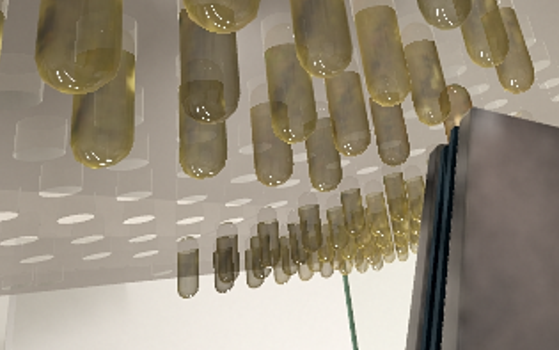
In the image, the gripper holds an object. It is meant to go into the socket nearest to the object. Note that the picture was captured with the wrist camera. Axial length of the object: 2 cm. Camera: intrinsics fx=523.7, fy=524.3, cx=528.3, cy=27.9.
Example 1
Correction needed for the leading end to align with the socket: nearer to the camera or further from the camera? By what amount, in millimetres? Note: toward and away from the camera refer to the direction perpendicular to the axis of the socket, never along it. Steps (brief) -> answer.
Leading end at (451, 85), socket at (451, 71)
Gap along the axis ≈ 4.4 mm
Pushed straight in, it lands at (446, 65)
Its miss has a component of 7.4 px nearer to the camera
Scale that way ≈ 1.89 px/mm
Offset = 7.4 / 1.89 = 3.9 mm
Answer: 3.9 mm further

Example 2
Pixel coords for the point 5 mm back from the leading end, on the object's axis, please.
(457, 109)

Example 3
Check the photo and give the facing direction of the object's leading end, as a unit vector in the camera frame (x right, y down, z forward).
[-0.29, -0.83, 0.48]

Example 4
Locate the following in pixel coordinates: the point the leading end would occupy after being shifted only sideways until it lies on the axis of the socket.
(456, 91)

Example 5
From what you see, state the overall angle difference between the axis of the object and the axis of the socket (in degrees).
5
